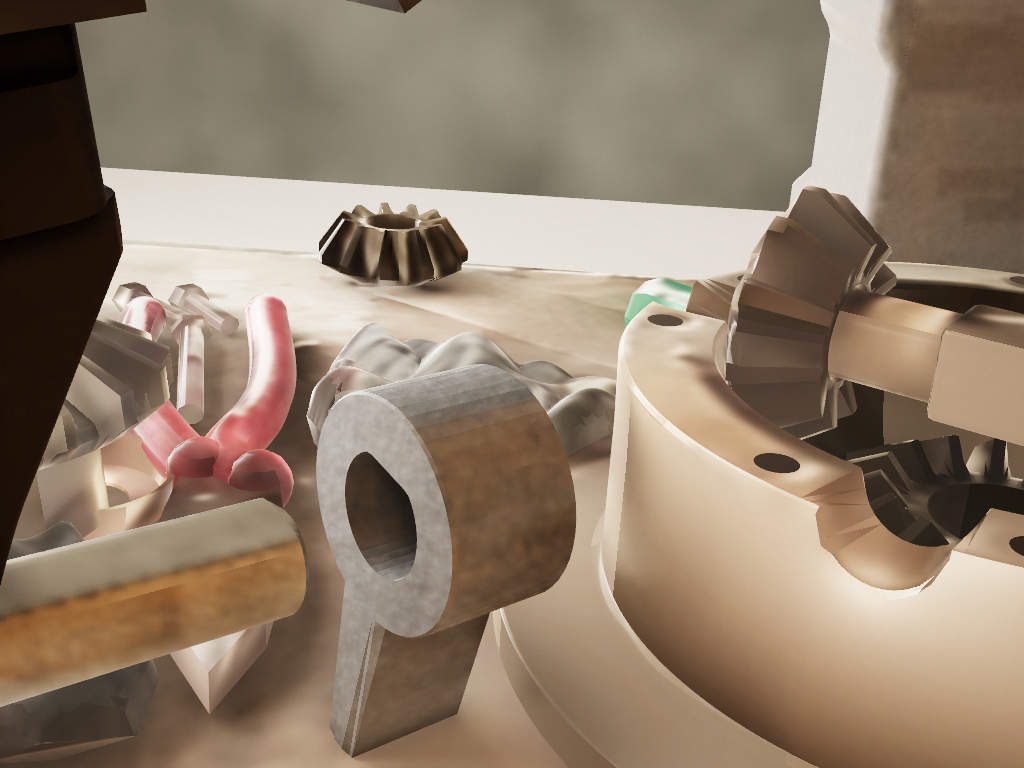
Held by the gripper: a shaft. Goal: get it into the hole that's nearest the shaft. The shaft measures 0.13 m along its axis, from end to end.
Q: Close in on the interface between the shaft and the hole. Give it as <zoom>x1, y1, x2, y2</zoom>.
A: <zoom>0, 100, 600, 700</zoom>
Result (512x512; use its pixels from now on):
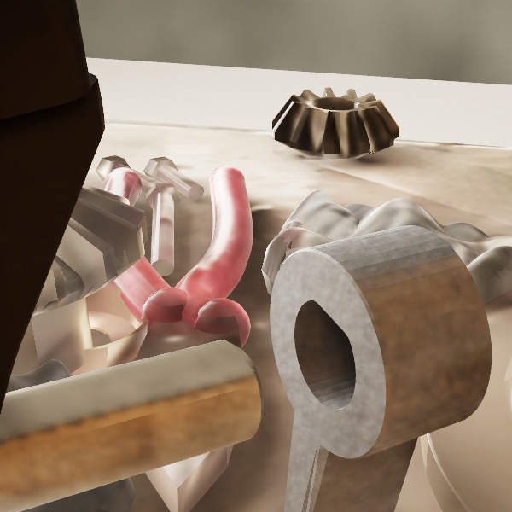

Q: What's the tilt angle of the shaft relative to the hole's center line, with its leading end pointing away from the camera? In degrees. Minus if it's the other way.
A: 3

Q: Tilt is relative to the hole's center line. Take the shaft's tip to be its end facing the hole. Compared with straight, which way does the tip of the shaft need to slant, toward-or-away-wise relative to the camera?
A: Toward the camera

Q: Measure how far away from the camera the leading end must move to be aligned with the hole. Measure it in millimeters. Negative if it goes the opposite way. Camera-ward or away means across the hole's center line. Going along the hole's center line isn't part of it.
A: -1.8

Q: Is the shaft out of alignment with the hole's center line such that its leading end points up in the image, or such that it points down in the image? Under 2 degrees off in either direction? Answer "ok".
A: ok

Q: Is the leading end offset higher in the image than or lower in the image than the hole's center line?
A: Lower

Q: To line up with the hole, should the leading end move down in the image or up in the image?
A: Up
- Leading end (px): (240, 388)
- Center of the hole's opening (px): (323, 355)
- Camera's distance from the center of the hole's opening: 23.0 cm
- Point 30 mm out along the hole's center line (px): (188, 395)
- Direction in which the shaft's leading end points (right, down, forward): [0.76, -0.16, 0.63]
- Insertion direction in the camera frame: [0.79, -0.19, 0.59]
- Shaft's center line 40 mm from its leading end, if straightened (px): (35, 450)
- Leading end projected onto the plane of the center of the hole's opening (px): (321, 363)
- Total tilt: 3 degrees
